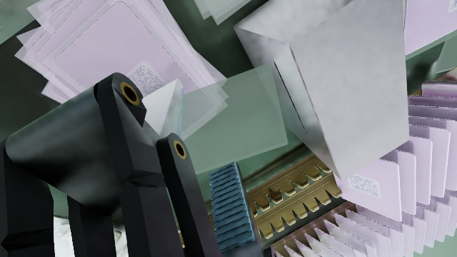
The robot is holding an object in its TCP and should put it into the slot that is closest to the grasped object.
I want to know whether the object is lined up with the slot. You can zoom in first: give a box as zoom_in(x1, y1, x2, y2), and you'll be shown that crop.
zoom_in(200, 30, 400, 230)
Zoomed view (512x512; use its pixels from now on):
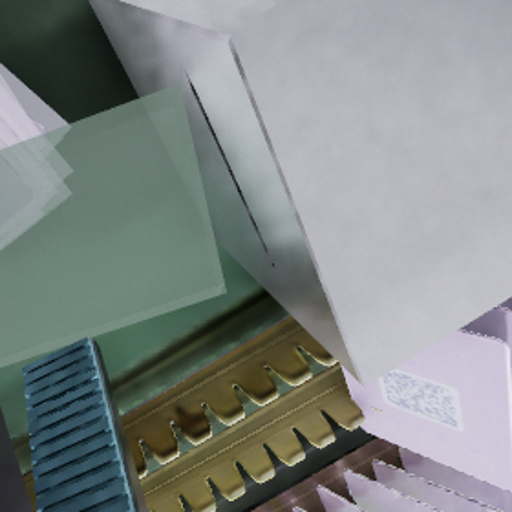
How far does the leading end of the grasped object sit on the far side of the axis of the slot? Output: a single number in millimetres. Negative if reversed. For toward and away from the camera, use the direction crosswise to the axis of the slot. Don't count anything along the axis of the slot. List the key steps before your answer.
Leading end at (206, 201), slot at (236, 184)
Gap along the axis ≈ 7.3 mm
Pushed straight in, it lands at (230, 185)
Its miss has a component of 5.2 px to the far side
Scale that way ≈ 0.96 px/mm
Offset = 5.2 / 0.96 = 5.4 mm
So: 5.4
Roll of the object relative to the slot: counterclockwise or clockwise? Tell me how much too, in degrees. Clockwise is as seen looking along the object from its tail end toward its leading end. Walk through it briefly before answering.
Across its leading end, its midline runs from (179, 83) to (226, 292)
Matched to the slot, that would run from (180, 83) to (226, 291)
So it's rolled about 1° counterclockwise
So: counterclockwise, 1°
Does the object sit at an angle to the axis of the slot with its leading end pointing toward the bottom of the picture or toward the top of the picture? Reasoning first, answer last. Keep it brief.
Leading end at (206, 201)
50 mm back along its center line: (22, 265)
If it were straight, that would be at (43, 309)
The difference has a component of 48.3 px toward the top of the picture
At about 3.82 px/mm, that's 48.3 / 3.82 = 12.6 mm
Its tail end leans asin(12.6 / 50) = 15° that way, so its leading end points toward the bottom of the picture
So: down
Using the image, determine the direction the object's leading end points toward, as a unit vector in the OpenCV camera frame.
[0.94, -0.33, -0.09]
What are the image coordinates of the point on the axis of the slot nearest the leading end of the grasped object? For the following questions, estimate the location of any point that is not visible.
(210, 201)
